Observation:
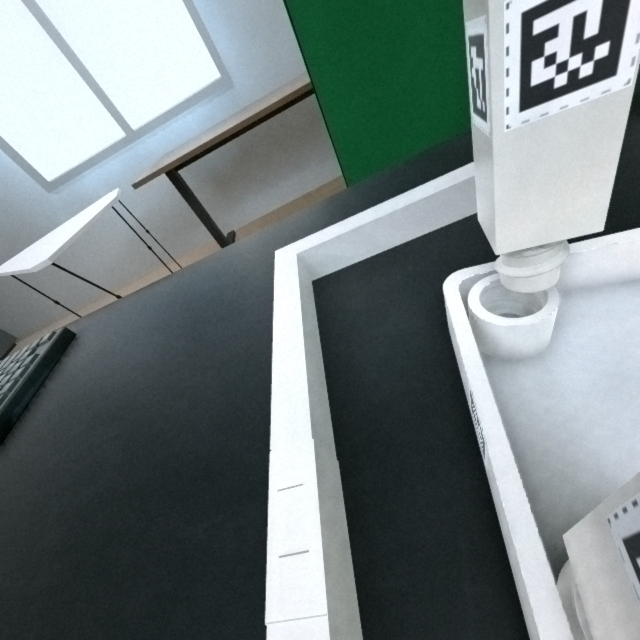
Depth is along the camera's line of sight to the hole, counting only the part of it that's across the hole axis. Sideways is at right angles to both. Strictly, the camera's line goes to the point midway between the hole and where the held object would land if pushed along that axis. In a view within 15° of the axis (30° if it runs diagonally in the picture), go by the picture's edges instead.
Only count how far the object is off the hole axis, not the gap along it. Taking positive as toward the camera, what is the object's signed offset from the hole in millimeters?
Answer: -8.6 mm

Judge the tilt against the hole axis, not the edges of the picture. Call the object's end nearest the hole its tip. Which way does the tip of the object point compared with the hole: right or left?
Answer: Right

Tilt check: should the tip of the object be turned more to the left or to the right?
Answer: left

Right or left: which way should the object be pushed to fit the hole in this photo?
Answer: It should be pushed to the left.

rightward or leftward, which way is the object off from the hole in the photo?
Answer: rightward

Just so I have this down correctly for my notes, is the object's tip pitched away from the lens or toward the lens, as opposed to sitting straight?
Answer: Toward
